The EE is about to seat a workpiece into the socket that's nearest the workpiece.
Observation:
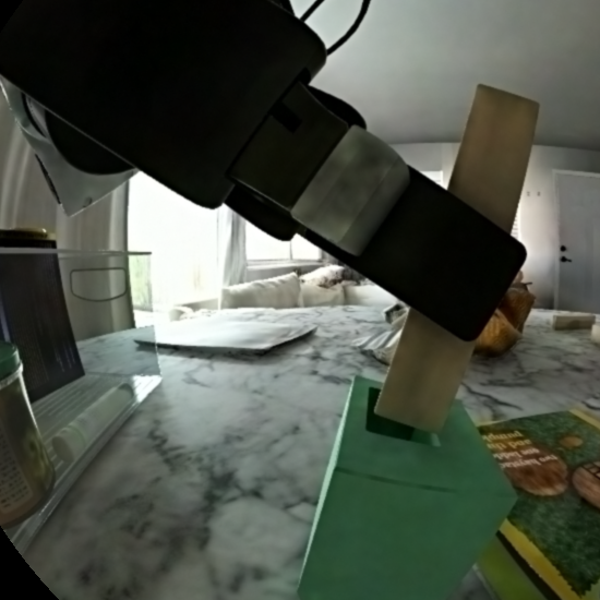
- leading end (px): (410, 404)
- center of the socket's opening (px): (400, 413)
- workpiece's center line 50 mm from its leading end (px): (475, 209)
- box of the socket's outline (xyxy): [365, 386, 441, 447]
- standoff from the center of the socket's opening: 2.8 mm
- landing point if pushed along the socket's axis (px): (406, 414)
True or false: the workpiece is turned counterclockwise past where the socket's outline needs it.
False
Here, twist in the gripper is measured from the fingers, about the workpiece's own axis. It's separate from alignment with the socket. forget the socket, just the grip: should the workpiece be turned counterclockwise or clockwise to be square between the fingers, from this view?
counterclockwise
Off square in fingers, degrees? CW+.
+8°
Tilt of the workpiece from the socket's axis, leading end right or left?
left
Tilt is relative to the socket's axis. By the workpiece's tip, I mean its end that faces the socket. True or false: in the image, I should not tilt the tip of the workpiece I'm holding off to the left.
True
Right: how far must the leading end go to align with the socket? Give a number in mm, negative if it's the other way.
-1.7
